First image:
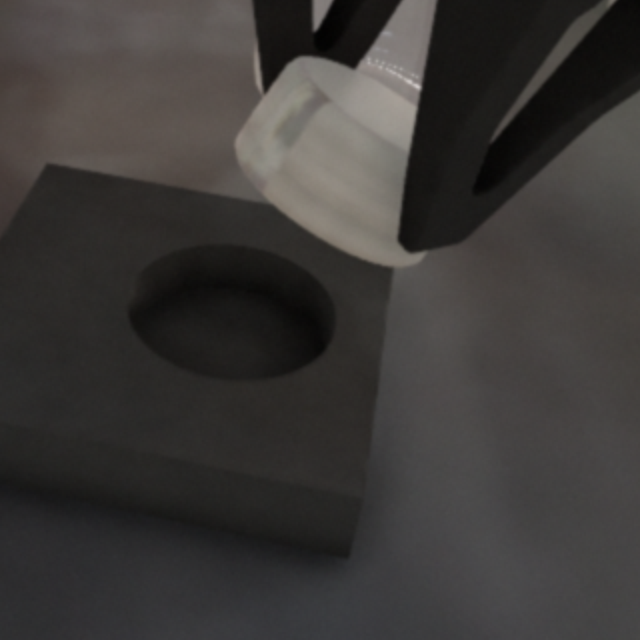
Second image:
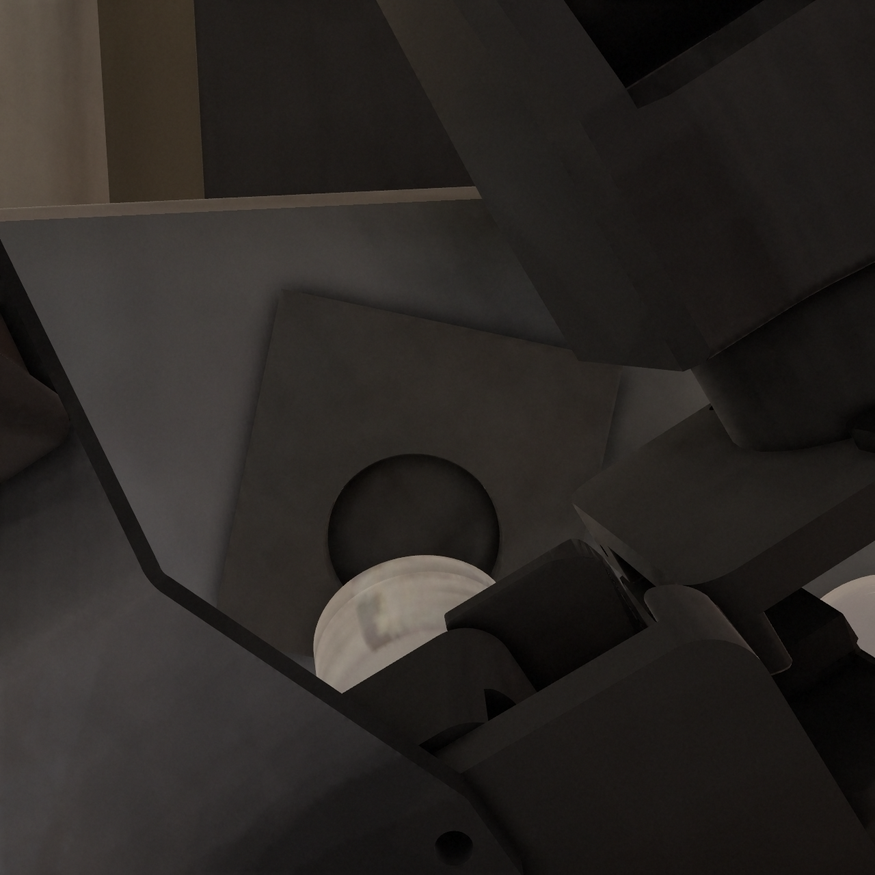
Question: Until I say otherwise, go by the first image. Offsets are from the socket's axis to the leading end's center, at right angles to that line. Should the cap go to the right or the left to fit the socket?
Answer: It should go to the left.
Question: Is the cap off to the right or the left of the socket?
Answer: It's off to the right.
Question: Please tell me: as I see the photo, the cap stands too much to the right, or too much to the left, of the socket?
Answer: Too much to the right
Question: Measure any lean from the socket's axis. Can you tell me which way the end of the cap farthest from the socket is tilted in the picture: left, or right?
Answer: Right
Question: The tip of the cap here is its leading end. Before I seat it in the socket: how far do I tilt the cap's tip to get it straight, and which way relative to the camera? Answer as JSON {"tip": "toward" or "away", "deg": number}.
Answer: {"tip": "away", "deg": 12}
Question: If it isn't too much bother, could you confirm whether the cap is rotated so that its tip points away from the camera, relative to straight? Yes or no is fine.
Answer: No
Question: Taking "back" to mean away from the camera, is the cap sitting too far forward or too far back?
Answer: too far back
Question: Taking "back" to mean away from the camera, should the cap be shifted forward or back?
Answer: forward
